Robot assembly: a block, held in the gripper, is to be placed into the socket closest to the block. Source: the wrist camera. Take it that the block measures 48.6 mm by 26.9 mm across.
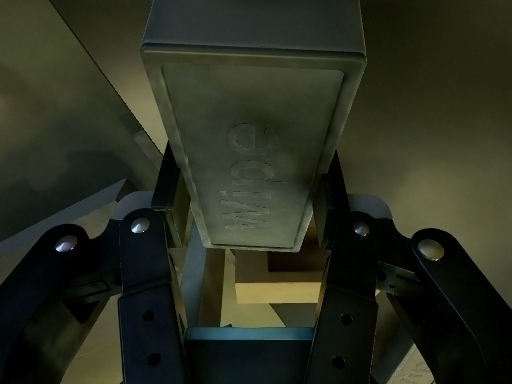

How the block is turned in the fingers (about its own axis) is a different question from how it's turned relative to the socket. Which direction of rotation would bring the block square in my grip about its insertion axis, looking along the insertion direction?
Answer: Counterclockwise
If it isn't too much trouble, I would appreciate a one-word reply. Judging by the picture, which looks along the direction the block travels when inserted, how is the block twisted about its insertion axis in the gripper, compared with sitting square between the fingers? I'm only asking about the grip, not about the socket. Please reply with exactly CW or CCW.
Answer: CW
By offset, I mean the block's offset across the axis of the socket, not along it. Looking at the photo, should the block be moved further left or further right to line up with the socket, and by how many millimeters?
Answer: Further right, 33.1 mm
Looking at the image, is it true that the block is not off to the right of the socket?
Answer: Yes
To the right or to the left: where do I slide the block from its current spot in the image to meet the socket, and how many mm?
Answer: To the right, 33.1 mm
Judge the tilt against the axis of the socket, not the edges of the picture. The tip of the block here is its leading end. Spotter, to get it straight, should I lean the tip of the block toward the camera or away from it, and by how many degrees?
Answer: Toward the camera, 4°
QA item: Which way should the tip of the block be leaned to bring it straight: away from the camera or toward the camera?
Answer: The tip should be leaned 4° toward the camera.
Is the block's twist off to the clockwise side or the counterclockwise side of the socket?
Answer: clockwise
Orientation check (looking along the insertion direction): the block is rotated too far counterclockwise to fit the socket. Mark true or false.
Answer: False
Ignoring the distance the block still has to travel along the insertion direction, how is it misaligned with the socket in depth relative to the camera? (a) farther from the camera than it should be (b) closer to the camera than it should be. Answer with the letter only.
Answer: b
